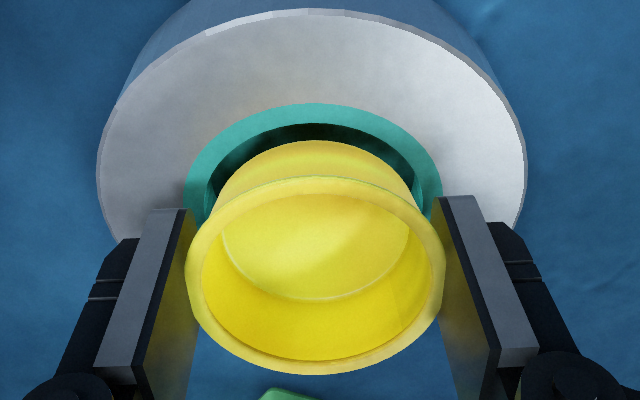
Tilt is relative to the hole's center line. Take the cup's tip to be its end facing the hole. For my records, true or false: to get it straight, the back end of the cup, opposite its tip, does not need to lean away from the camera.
False
